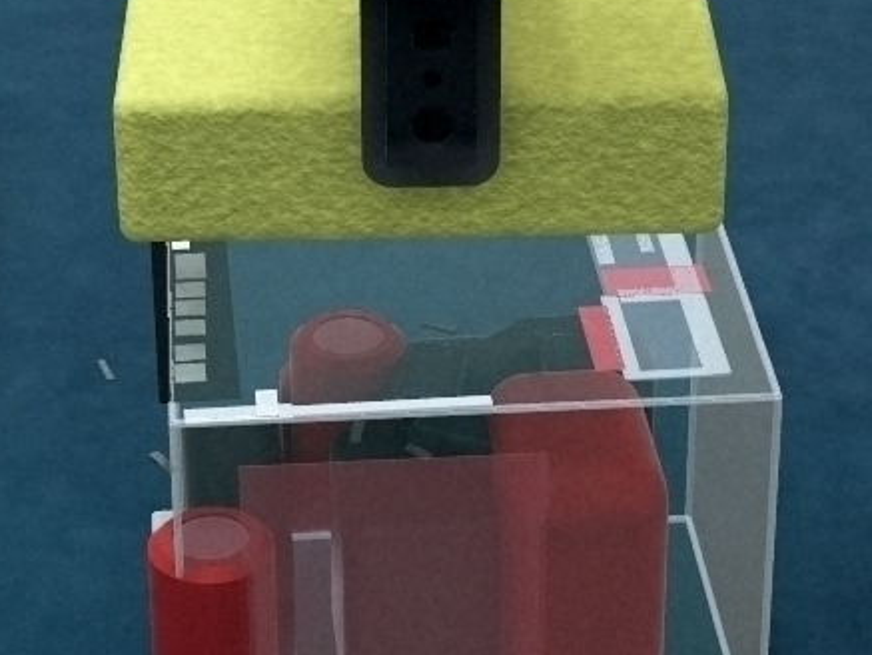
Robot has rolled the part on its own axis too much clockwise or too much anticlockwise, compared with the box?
clockwise

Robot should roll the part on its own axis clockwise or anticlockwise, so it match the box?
anticlockwise

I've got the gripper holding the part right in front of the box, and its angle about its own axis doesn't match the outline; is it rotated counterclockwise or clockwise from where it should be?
It's rotated 4° clockwise from where it should be.

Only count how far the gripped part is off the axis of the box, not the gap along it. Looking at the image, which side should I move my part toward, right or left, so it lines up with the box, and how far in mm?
Right, 5.3 mm

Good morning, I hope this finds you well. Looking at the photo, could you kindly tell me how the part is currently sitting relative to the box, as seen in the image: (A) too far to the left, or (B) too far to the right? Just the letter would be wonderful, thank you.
A

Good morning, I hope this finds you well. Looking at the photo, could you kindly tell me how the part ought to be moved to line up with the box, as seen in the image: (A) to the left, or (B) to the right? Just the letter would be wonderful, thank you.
B
